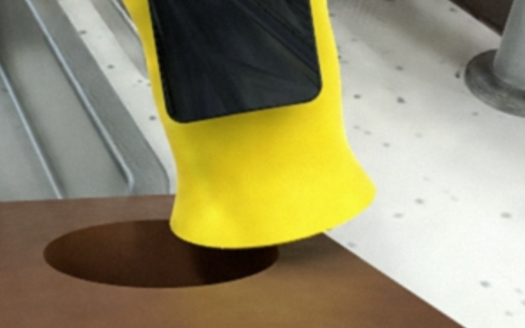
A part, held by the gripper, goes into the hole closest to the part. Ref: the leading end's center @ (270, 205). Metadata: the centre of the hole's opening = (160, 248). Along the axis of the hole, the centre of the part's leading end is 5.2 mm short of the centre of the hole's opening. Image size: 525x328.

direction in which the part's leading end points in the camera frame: [0.23, 0.95, 0.20]

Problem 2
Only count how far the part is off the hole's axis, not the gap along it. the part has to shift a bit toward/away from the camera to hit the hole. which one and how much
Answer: toward, 8.5 mm

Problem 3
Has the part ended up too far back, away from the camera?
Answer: Yes
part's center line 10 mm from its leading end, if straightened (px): (271, 147)
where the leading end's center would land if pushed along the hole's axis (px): (270, 236)

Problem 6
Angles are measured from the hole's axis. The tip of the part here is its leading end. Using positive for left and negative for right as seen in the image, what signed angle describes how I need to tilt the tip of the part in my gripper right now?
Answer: 12.0°

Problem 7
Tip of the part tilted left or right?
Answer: Right

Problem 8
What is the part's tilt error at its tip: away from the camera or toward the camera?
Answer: The tip is off by 7.0° away from the camera.

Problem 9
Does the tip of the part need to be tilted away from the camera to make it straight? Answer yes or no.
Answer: no
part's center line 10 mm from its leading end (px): (259, 149)
